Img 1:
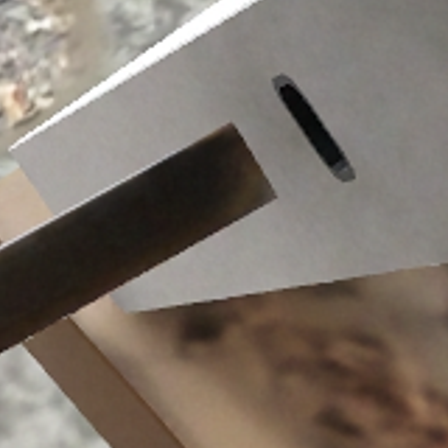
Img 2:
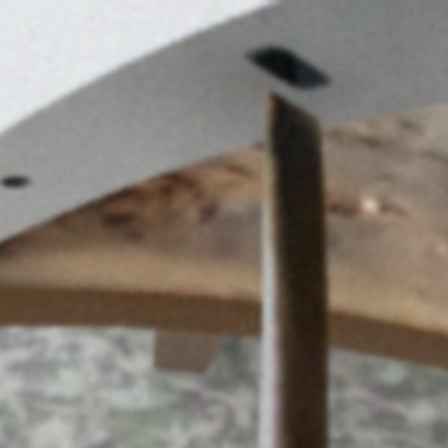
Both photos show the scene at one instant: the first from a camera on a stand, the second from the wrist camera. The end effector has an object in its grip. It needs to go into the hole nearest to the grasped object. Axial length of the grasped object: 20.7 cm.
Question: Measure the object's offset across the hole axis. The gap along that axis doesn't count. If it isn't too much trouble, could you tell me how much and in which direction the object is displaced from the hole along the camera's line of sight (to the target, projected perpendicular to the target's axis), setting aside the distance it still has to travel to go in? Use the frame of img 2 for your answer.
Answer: 1.5 mm toward the camera
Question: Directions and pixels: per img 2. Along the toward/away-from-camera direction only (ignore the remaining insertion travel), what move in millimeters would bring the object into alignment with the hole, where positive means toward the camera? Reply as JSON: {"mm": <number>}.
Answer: {"mm": -1.5}
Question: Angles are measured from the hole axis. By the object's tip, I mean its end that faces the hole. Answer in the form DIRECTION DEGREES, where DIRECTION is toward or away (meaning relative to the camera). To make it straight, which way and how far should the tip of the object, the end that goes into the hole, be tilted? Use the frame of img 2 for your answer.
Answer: toward 9
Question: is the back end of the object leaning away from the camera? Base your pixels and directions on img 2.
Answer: no
